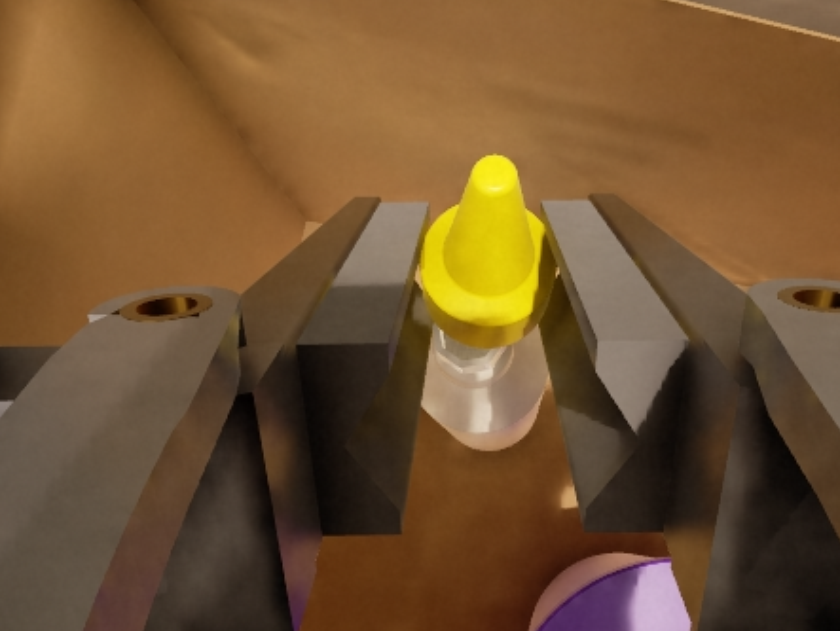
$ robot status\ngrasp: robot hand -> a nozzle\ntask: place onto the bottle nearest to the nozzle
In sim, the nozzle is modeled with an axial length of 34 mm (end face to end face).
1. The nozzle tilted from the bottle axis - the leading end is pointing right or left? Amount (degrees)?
4° left
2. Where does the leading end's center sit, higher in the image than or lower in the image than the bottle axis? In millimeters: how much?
0.3 mm lower
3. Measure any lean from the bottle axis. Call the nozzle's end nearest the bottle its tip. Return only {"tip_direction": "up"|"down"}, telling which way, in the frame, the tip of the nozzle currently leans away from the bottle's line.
{"tip_direction": "down"}
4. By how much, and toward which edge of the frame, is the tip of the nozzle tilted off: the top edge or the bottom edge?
7° toward the bottom edge
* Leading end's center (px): [486, 290]
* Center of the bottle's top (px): [469, 330]
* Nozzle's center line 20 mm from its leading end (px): [490, 230]
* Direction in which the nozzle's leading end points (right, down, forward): [-0.01, 0.19, 0.98]
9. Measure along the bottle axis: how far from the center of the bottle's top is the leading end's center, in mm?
Unclear when looking along the axis: probably 18 to 34 mm. A look from the side would help.
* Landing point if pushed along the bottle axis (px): [492, 332]
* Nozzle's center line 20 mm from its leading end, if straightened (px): [480, 249]
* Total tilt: 8°
